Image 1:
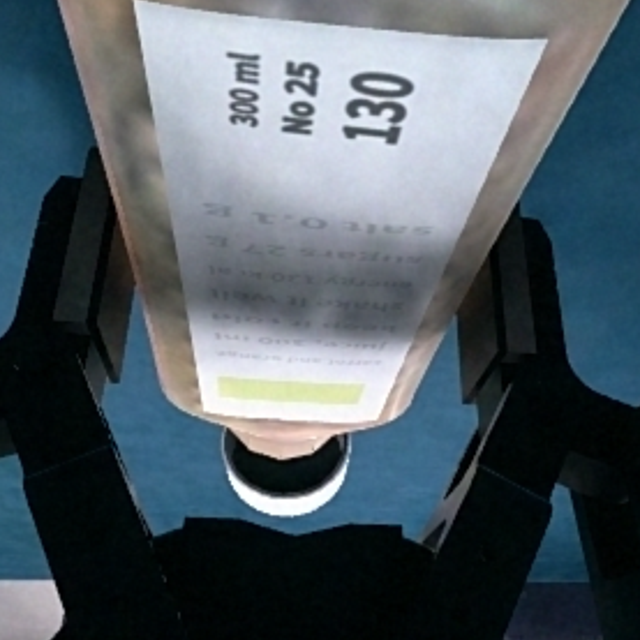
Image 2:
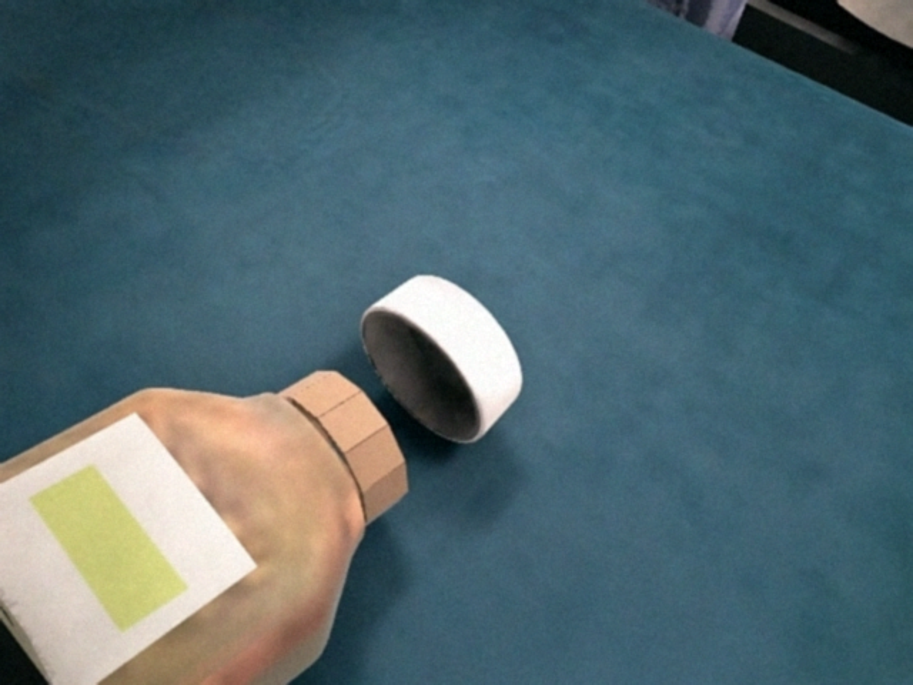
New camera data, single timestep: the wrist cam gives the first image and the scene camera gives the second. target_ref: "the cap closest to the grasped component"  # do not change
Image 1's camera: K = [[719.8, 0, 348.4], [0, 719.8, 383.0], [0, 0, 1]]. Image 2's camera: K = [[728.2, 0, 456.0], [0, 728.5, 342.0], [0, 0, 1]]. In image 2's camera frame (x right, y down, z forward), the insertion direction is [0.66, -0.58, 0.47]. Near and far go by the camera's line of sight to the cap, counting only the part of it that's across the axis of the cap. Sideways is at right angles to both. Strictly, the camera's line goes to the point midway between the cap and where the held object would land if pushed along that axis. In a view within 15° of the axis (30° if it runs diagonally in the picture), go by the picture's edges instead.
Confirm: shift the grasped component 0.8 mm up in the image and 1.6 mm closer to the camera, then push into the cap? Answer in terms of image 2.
Not yet. Swing the grasped component's back end 8° down in the image and 6° farther from the camera, pivoting on its leading end. Then make that move, and guide it straight in.
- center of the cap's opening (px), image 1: [286, 439]
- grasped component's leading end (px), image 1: [283, 401]
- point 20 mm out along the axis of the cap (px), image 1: [284, 408]
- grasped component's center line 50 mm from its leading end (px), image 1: [293, 322]
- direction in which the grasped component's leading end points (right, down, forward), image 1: [-0.13, 0.40, 0.91]
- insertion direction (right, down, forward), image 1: [-0.04, 0.53, 0.85]
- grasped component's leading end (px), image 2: [357, 437]
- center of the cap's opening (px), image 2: [418, 378]
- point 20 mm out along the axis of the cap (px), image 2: [359, 430]
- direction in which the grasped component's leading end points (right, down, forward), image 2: [0.71, -0.44, 0.55]
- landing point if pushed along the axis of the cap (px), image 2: [418, 382]
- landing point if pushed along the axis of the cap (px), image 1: [286, 434]
